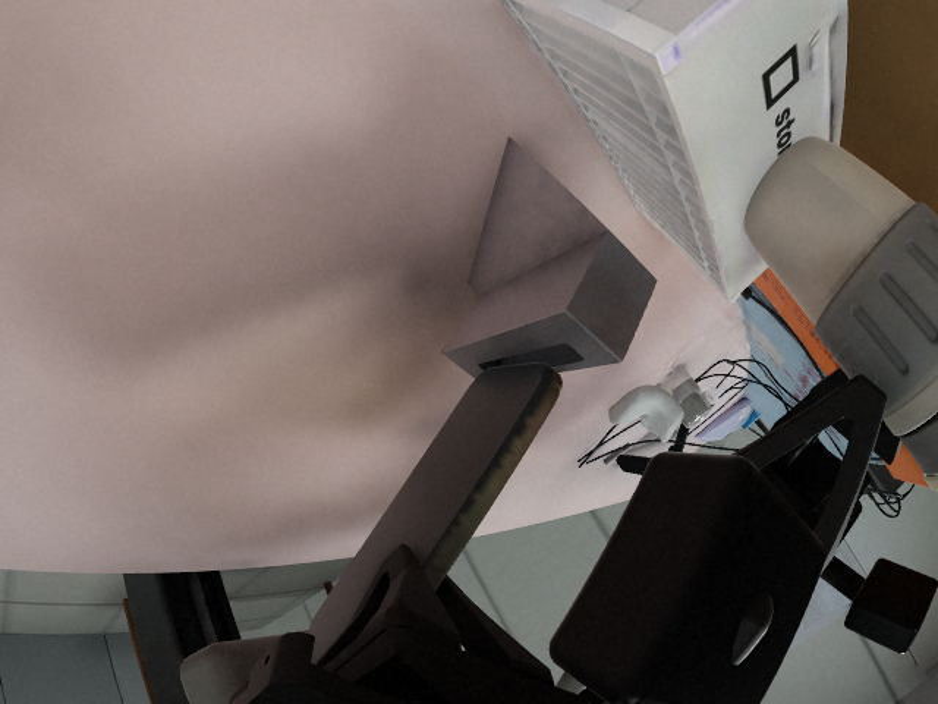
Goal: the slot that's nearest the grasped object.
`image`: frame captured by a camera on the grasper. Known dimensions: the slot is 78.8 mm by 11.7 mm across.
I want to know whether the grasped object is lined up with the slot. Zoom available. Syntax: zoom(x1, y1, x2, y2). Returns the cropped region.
zoom(370, 280, 690, 600)
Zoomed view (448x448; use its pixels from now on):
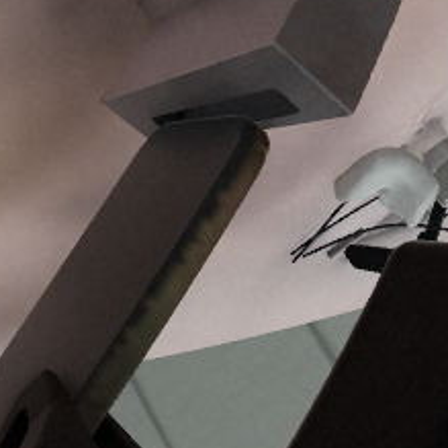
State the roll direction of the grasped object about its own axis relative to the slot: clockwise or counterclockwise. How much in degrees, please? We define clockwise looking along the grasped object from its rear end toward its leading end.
2° counterclockwise
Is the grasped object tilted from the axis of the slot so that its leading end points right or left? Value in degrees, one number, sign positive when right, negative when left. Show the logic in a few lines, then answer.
Leading end at (212, 125)
50 mm back along its center line: (128, 256)
If it were straight, that would be at (134, 258)
The difference has a component of 7.1 px left
At about 3.27 px/mm, that's 7.1 / 3.27 = 2.2 mm
Its rear end leans asin(2.2 / 50) = 3° that way, so its leading end points right
Answer: 3
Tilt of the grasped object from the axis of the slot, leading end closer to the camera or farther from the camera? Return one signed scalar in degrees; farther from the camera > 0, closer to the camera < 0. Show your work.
If it were straight, the grasped object would be seen about 68° from end-on
It's seen about 73° from end-on
Its rear end leans 73 - 68 = 5° farther from the camera, so its leading end points closer to the camera
Answer: -5
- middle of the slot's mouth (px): (215, 115)
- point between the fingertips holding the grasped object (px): (54, 394)
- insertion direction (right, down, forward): [0.50, -0.79, 0.35]
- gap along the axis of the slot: 3.1 mm
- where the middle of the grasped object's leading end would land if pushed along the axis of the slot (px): (216, 117)
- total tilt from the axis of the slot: 5°
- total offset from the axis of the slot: 0.7 mm
